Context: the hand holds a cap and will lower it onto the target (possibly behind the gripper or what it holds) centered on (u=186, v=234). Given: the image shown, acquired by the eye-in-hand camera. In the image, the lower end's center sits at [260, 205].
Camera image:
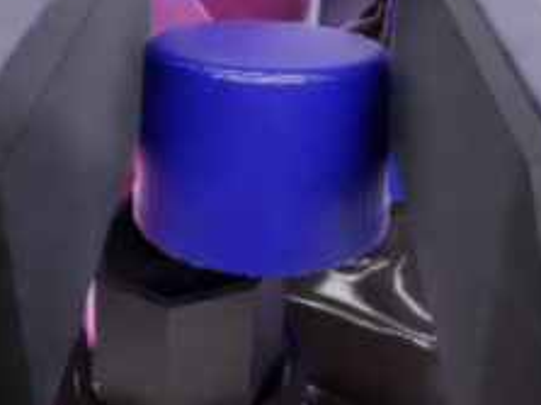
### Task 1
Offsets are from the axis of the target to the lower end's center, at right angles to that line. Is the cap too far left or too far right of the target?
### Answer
right
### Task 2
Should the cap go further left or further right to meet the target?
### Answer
left
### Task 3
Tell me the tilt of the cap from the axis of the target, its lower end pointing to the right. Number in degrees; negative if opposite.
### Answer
0
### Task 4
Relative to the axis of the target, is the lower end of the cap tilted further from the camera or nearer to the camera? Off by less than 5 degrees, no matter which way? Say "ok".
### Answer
Nearer
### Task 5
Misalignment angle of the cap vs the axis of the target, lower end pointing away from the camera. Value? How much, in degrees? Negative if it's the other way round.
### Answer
-7
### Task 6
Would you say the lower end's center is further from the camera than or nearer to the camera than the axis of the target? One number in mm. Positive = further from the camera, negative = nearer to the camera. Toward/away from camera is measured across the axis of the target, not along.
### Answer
-1
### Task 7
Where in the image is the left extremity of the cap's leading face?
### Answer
[134, 203]
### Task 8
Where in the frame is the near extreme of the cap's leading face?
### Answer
[267, 278]
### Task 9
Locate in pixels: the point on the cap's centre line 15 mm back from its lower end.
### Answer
[266, 76]
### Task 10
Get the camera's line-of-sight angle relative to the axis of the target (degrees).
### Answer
55 degrees
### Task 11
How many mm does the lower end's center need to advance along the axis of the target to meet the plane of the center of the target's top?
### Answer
4 mm
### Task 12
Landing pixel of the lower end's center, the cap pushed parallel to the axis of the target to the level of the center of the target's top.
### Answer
[259, 238]
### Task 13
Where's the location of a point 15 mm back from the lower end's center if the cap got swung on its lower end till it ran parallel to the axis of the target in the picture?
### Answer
[266, 81]
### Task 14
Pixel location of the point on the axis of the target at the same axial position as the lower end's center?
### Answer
[186, 202]
